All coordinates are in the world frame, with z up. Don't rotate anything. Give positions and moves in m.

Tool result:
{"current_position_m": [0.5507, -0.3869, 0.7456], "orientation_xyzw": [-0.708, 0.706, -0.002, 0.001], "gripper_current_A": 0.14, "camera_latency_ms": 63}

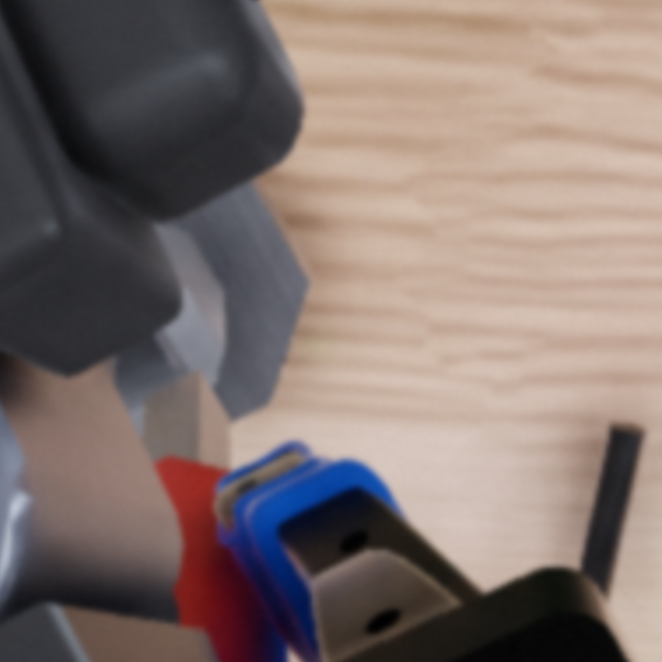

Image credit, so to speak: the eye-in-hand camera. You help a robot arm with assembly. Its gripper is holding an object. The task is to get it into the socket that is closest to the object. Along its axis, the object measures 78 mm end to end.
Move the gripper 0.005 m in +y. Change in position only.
[0.0000, 0.0050, 0.0000]
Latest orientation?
[-0.708, 0.706, -0.002, 0.001]
